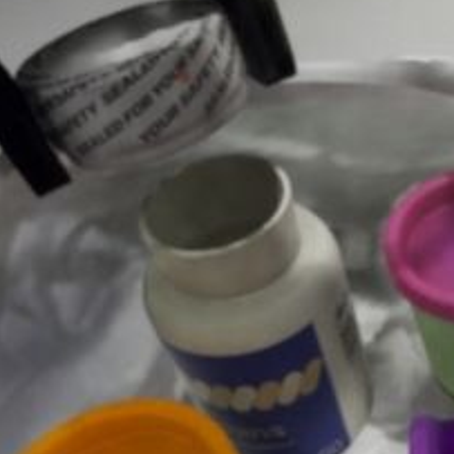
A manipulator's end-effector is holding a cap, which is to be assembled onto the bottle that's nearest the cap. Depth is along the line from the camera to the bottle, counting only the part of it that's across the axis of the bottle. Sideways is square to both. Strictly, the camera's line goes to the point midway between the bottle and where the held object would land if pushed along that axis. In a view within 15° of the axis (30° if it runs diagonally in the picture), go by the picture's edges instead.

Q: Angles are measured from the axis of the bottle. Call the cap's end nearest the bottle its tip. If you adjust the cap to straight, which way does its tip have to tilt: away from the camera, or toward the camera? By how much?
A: Away from the camera, 9 degrees

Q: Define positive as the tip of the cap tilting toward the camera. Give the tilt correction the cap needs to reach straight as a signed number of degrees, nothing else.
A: -9

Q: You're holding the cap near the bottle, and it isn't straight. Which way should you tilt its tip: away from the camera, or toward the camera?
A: away

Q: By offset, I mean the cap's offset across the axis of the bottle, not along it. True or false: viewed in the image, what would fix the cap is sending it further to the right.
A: True

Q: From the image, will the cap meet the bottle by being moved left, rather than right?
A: No

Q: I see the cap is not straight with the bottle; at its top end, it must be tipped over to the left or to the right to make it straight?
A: It must be tipped to the right.

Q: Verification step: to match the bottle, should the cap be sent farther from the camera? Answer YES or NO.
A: NO

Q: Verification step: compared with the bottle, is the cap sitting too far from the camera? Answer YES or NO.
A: YES
